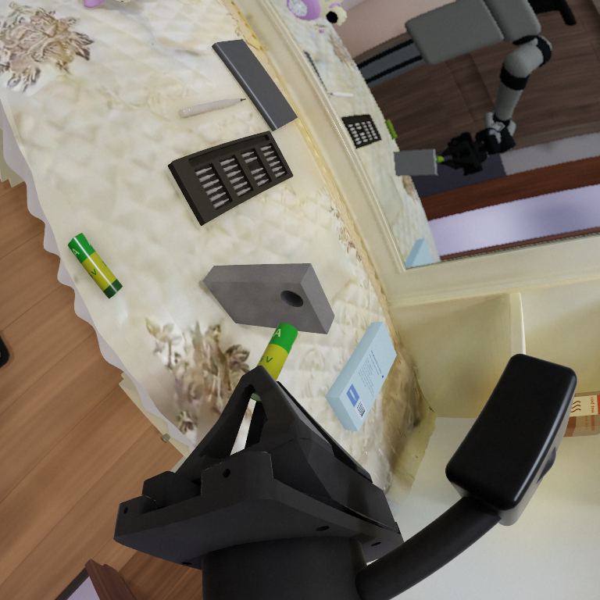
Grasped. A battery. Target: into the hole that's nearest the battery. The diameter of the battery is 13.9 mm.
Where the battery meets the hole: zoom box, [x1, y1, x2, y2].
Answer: [250, 240, 380, 370]
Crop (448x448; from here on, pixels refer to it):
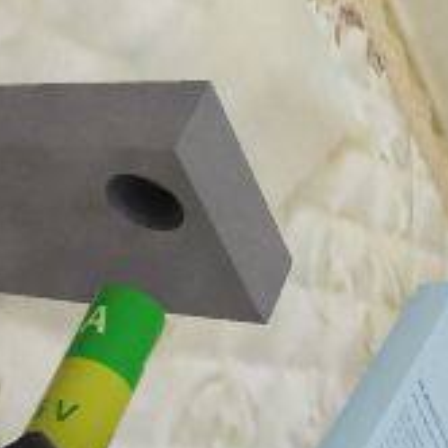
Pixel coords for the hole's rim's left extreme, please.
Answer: (106, 183)
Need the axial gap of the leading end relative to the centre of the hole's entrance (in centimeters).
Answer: 2.26 cm
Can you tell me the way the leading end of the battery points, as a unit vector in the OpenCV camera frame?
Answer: [0.35, -0.69, 0.64]
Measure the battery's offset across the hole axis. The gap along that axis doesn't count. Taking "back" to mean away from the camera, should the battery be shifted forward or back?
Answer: back
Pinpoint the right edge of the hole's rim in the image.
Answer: (183, 222)
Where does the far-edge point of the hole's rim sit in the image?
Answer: (134, 223)
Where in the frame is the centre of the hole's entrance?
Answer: (144, 203)
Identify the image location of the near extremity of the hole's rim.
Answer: (155, 181)
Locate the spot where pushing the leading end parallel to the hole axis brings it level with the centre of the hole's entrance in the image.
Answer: (179, 212)
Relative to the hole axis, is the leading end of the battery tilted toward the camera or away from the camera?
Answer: away
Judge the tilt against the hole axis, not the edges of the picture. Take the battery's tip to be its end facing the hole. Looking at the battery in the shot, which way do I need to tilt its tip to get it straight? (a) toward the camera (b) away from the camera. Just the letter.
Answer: a
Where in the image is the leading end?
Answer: (133, 305)
